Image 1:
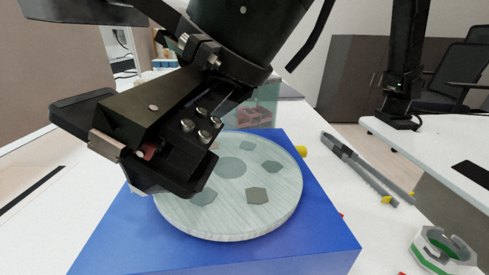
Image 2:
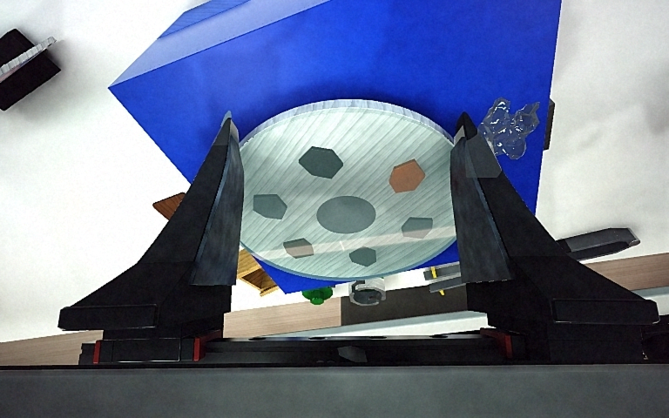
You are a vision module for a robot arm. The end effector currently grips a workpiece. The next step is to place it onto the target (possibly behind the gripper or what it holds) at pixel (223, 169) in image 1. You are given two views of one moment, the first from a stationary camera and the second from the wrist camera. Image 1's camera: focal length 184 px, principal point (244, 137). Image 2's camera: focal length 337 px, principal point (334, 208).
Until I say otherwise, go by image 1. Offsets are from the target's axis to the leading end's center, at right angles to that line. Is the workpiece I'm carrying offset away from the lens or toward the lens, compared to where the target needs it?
It's offset toward the lens.

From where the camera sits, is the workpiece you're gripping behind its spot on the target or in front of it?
In front

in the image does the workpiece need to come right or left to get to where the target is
left

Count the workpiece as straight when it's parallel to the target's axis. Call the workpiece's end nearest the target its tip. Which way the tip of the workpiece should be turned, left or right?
It should be turned to the right.

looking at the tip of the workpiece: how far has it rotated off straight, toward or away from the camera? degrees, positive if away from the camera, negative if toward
+2°

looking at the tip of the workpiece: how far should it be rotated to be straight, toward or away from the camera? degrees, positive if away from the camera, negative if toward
-2°

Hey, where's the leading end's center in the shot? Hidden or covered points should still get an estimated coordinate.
(229, 172)

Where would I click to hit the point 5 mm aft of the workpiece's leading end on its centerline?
(229, 167)

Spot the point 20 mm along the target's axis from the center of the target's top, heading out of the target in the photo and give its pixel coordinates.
(222, 151)

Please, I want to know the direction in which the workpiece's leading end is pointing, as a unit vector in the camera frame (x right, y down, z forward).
[-0.08, 0.86, 0.50]

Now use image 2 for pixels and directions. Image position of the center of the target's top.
(365, 185)

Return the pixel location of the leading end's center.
(345, 206)

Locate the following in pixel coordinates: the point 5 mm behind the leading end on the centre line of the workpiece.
(346, 214)

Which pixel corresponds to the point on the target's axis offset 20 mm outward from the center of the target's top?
(368, 213)

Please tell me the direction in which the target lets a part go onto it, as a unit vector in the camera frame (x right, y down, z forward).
[-0.01, -0.71, 0.70]

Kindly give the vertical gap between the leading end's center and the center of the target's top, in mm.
6.1

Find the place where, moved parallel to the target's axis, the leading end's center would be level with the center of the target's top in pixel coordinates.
(345, 198)

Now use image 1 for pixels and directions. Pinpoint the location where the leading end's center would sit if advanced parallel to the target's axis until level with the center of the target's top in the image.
(229, 177)
